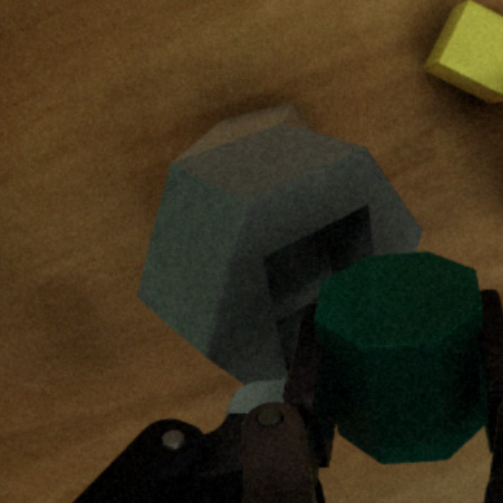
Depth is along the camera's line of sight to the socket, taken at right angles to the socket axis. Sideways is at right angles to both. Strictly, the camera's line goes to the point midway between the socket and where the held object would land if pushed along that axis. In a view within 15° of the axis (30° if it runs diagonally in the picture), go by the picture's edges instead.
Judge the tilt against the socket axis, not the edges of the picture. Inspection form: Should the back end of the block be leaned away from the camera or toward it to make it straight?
The back end should be leaned 2° away from the camera.
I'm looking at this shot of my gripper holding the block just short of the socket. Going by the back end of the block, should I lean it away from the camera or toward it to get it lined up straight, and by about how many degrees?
Away from the camera, 2°
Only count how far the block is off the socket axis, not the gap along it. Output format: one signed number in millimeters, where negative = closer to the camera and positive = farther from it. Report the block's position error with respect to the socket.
-8
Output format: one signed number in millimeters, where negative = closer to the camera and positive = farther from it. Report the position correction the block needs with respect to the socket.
8
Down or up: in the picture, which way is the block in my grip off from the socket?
down
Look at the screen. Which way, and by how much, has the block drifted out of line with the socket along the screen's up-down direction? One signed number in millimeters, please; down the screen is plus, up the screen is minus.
+6 mm
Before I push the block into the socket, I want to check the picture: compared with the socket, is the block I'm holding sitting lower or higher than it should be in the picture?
lower
